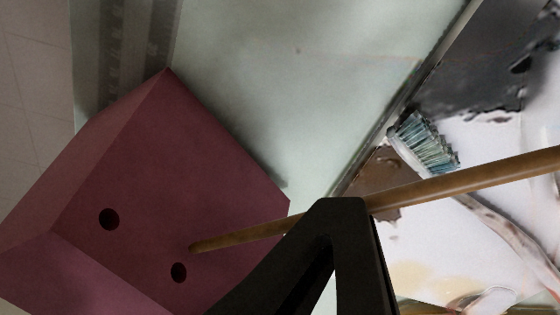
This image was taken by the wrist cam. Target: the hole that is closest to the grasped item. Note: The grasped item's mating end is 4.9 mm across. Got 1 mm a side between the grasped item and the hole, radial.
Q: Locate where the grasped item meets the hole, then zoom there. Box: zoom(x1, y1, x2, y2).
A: zoom(150, 185, 280, 315)
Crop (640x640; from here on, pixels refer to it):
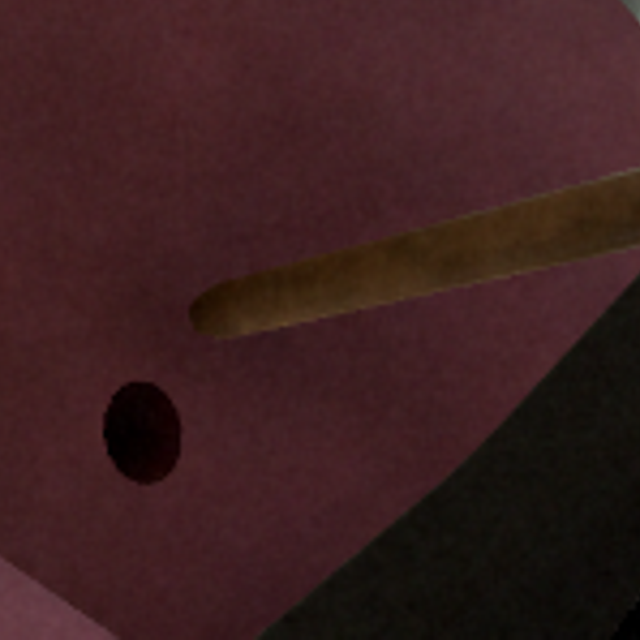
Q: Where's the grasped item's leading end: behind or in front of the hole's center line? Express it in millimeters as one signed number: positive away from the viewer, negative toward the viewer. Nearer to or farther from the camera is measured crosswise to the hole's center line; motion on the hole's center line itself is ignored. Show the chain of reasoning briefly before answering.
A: Leading end at (200, 316), hole at (143, 432)
Gap along the axis ≈ 1.7 mm
Pushed straight in, it lands at (183, 321)
Its miss has a component of 66.4 px away from the viewer
Scale that way ≈ 10.86 px/mm
Offset = 66.4 / 10.86 = 6.1 mm
Final answer: 6.1
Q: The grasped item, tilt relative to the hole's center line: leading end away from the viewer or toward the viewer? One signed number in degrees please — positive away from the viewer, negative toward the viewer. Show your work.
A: If it were straight, the grasped item would be seen about 45° from end-on
It's seen about 54° from end-on
Its rear end leans 54 - 45 = 9° away from the viewer, so its leading end points toward the viewer
Final answer: -9
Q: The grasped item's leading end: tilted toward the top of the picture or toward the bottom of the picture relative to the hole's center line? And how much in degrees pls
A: up, 3°
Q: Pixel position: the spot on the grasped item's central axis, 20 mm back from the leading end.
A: (442, 256)
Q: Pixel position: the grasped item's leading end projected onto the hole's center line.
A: (161, 427)
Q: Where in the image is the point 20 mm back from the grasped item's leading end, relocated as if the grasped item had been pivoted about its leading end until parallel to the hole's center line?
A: (411, 246)
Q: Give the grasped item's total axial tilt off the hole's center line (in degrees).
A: 10°
